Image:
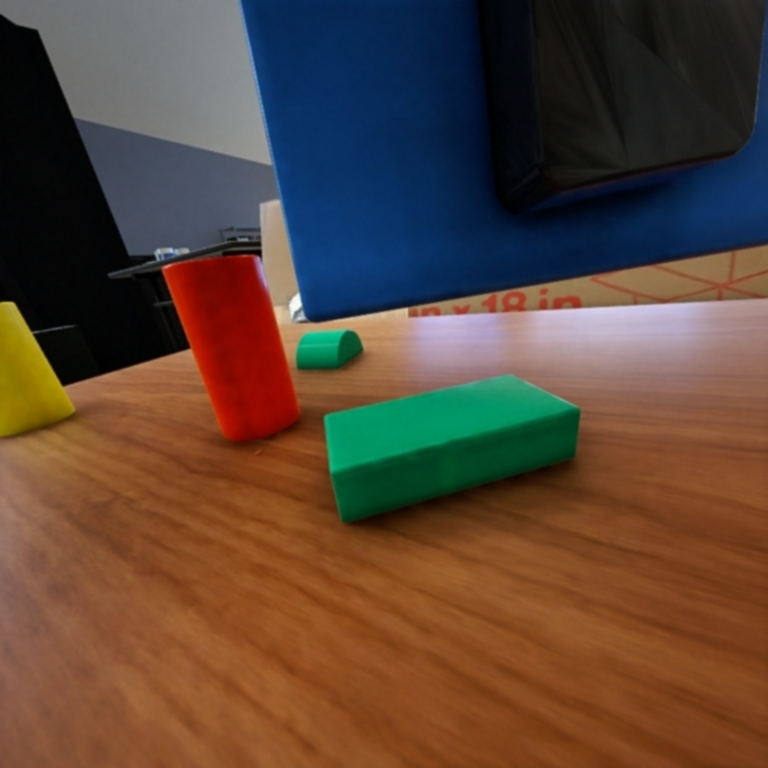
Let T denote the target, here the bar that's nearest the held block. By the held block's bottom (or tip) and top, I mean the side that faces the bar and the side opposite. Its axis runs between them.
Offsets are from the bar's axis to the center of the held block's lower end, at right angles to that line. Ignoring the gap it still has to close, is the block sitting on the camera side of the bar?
Yes
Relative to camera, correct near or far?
Far
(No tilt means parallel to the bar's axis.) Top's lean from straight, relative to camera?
6° away from the camera.
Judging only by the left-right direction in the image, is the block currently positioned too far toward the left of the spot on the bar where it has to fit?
No
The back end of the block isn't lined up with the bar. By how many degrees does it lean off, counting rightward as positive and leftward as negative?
-3°
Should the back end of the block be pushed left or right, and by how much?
Right, 3°
